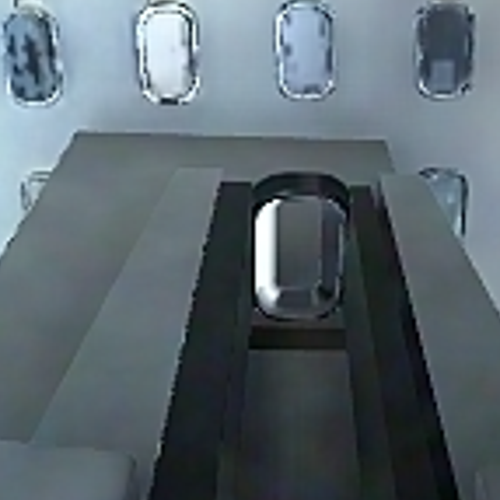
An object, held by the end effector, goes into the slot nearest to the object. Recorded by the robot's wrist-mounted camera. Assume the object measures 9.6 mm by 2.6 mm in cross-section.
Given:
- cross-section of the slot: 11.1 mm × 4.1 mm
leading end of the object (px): (296, 316)
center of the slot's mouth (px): (294, 338)
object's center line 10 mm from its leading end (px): (299, 233)
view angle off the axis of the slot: 56°
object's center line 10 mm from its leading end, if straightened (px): (300, 223)
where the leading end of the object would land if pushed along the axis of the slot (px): (296, 326)
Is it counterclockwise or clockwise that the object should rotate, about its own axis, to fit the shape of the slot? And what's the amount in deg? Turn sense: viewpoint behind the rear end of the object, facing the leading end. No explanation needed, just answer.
2° clockwise
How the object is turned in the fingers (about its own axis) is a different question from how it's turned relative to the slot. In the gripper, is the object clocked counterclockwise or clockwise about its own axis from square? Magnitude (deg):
3° counterclockwise
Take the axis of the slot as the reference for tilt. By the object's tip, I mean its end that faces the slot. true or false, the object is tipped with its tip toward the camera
false
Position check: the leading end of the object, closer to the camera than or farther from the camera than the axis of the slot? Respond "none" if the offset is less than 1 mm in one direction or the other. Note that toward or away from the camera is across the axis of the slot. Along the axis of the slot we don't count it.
farther
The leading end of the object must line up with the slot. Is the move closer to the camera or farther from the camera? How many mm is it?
2.2 mm closer
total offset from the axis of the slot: 2.2 mm
